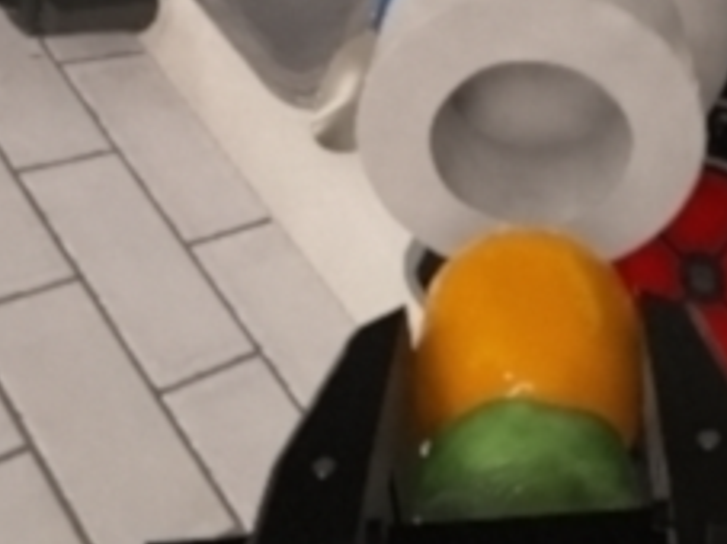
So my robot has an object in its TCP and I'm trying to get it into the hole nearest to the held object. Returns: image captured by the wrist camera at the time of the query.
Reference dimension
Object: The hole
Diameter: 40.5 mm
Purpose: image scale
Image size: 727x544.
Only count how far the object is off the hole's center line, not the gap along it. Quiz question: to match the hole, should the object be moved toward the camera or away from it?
Toward it
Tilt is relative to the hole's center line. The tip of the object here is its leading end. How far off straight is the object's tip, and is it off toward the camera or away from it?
8°, toward the camera
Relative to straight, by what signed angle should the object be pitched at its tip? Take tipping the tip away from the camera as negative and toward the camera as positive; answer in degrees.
-8°
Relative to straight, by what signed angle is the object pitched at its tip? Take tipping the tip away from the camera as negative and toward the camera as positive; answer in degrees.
+8°
